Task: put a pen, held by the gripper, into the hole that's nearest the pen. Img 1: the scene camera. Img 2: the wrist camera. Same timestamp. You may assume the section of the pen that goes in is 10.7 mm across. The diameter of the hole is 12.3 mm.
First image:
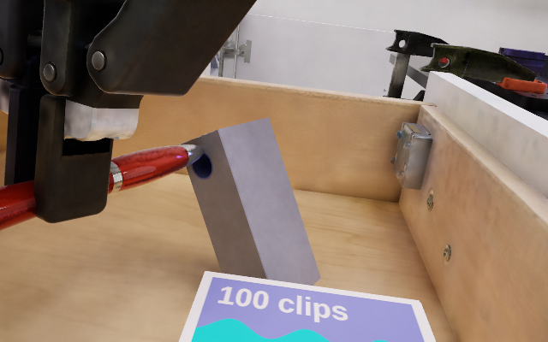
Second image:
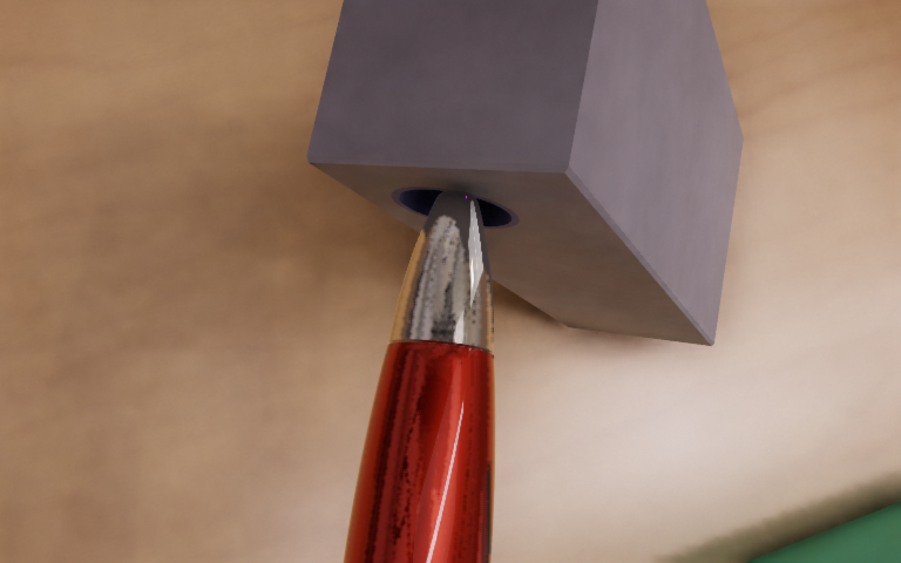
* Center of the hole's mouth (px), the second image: (455, 209)

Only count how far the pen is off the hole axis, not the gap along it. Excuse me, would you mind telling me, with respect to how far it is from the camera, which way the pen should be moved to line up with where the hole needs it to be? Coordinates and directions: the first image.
Farther from the camera

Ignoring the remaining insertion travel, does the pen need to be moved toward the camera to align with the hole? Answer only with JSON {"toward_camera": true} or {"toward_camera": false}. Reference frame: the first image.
{"toward_camera": false}
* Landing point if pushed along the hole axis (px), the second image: (458, 190)
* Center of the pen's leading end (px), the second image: (457, 195)
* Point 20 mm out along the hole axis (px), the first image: (169, 175)

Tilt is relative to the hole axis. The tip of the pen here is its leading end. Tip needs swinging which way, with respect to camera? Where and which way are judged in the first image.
Toward the camera.

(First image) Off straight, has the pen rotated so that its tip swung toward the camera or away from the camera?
Away from the camera
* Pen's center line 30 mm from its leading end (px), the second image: (425, 513)
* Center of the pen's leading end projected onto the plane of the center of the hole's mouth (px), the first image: (202, 150)
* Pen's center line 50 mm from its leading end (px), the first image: (118, 175)
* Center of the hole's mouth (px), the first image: (201, 165)
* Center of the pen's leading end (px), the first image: (201, 150)

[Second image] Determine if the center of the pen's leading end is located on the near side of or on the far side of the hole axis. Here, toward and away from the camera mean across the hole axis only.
Near side

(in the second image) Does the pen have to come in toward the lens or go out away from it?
out
